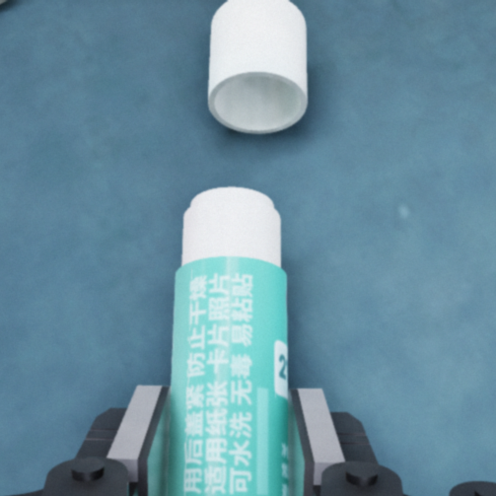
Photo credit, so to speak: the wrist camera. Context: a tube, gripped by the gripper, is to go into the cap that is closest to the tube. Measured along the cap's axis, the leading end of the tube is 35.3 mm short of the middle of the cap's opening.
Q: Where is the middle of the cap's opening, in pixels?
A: (257, 104)
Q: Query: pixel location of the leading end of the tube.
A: (232, 206)
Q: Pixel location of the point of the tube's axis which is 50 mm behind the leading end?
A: (228, 430)
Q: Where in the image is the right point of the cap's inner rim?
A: (300, 105)
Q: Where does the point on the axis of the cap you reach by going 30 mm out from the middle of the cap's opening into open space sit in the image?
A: (256, 208)
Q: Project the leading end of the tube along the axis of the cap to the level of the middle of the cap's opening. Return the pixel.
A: (235, 77)
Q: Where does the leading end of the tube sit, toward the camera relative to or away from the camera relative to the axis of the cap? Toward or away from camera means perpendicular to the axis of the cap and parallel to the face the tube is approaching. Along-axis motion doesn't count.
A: Toward
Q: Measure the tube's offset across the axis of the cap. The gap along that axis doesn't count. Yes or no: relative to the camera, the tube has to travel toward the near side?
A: No
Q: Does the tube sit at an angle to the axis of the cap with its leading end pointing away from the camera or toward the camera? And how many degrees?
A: Toward, 4 degrees
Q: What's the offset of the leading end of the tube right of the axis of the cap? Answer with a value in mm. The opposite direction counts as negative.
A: -5
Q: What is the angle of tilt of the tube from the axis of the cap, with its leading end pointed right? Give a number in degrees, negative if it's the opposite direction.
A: -1
